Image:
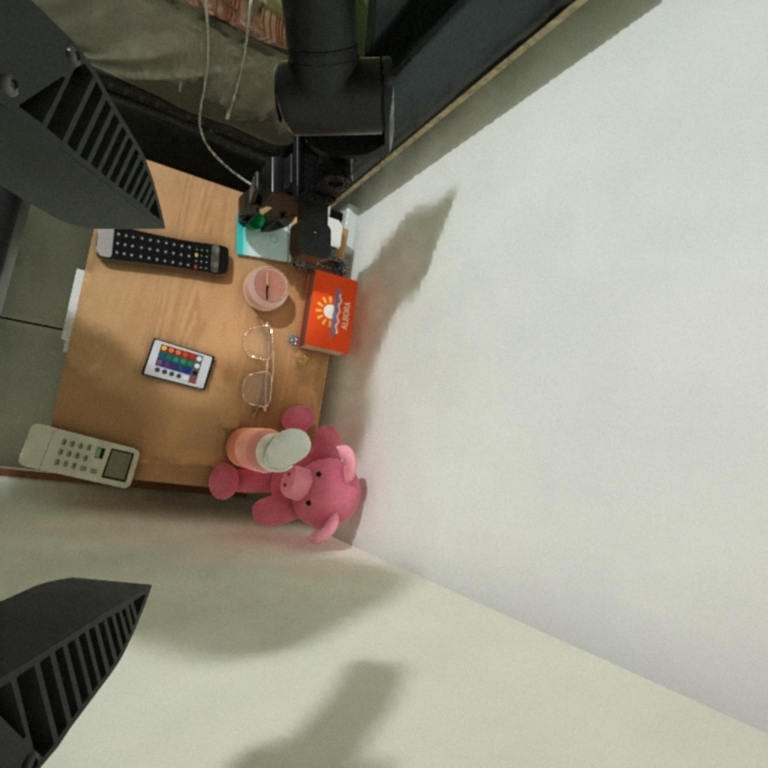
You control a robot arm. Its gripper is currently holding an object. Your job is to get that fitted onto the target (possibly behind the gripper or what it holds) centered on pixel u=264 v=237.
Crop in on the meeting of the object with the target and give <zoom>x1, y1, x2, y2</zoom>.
<zoom>170, 130, 340, 300</zoom>
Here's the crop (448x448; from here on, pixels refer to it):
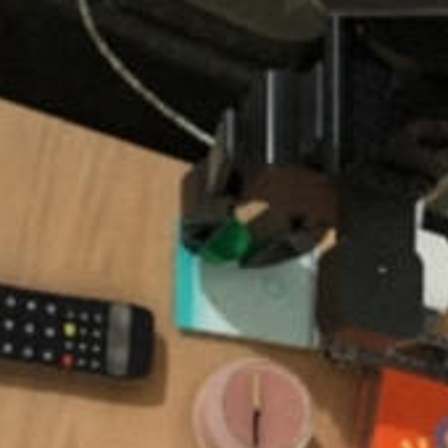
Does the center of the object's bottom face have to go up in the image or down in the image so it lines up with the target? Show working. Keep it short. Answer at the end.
Leading end at (215, 243), target at (249, 282)
Gap along the axis ≈ 5.8 mm
Pushed straight on, it lands at (213, 246)
Its miss has a component of 30.4 px up in the image
Scale that way ≈ 1.6 px/mm
Offset = 30.4 / 1.6 = 19.0 mm
Answer: down
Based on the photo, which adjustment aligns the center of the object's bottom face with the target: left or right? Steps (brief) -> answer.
Leading end at (215, 243), target at (249, 282)
Gap along the axis ≈ 5.8 mm
Pushed straight on, it lands at (213, 246)
Its miss has a component of 37.4 px left
Scale that way ≈ 1.62 px/mm
Offset = 37.4 / 1.62 = 23.1 mm
Answer: right
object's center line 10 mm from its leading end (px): (222, 238)
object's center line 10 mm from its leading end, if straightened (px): (220, 238)
